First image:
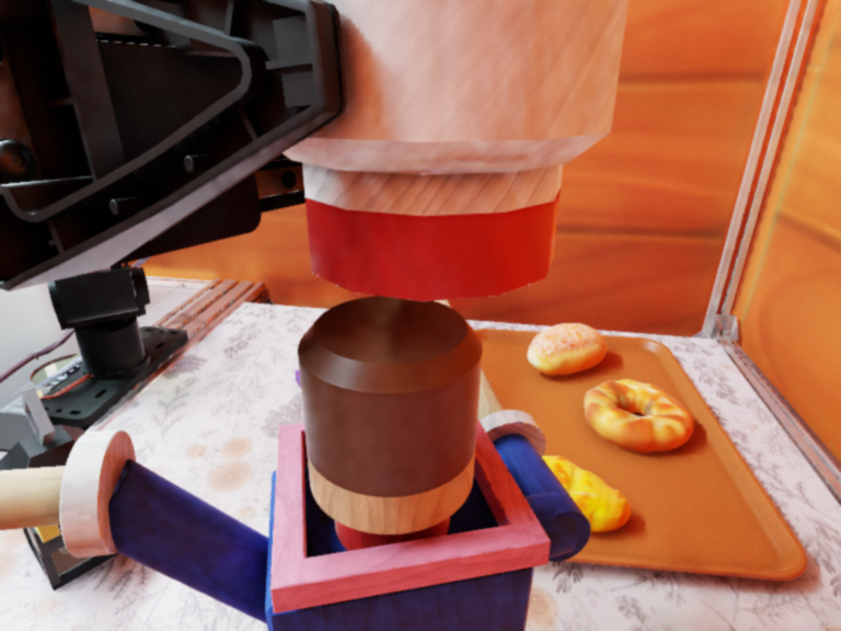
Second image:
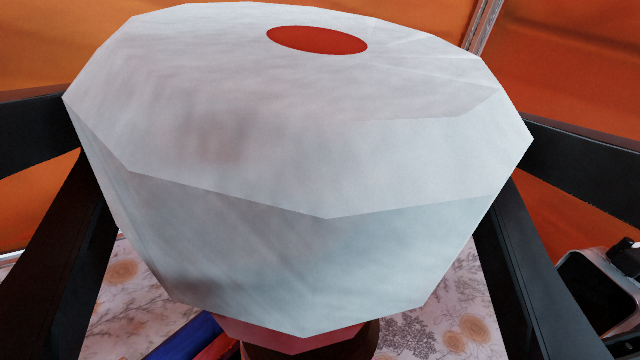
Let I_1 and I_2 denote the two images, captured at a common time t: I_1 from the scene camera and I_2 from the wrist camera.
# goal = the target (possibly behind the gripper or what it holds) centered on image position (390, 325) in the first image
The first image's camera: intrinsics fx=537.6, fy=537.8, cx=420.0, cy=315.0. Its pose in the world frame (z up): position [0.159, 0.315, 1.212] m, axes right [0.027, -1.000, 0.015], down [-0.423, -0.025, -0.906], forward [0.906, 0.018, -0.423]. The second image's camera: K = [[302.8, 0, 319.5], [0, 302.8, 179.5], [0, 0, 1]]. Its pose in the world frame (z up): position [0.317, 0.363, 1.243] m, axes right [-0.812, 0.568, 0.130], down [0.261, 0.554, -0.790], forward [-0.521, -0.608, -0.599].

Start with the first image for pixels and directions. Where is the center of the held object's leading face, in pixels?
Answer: (430, 256)

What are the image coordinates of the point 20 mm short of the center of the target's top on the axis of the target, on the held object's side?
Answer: (390, 247)

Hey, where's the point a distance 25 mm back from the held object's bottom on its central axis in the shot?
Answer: (431, 147)

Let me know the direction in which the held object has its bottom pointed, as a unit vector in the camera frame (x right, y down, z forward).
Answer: [0.00, 0.92, 0.40]

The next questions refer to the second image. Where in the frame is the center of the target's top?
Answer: (312, 303)

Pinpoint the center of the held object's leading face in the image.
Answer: (294, 251)

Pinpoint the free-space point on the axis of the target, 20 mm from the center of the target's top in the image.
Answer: (320, 264)

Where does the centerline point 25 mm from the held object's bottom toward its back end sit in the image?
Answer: (301, 188)

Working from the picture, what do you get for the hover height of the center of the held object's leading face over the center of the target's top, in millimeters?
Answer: 17.3

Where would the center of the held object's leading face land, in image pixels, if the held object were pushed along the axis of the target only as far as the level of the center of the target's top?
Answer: (290, 285)

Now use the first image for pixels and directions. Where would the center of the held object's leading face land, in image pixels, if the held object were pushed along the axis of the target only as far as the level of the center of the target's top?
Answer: (428, 321)

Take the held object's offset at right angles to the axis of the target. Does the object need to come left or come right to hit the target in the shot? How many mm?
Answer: Left, 9.5 mm

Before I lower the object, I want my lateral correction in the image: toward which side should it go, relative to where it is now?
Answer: The left.

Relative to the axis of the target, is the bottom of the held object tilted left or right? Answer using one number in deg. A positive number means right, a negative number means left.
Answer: 0.8

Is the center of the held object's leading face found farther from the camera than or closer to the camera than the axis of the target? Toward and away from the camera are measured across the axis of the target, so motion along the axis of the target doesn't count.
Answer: farther

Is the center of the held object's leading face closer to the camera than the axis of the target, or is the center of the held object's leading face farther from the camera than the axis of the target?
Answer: farther

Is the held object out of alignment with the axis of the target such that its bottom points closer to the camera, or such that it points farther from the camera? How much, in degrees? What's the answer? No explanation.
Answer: 1.3 degrees closer

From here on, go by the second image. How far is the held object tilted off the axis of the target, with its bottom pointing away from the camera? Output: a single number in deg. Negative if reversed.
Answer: 1.4
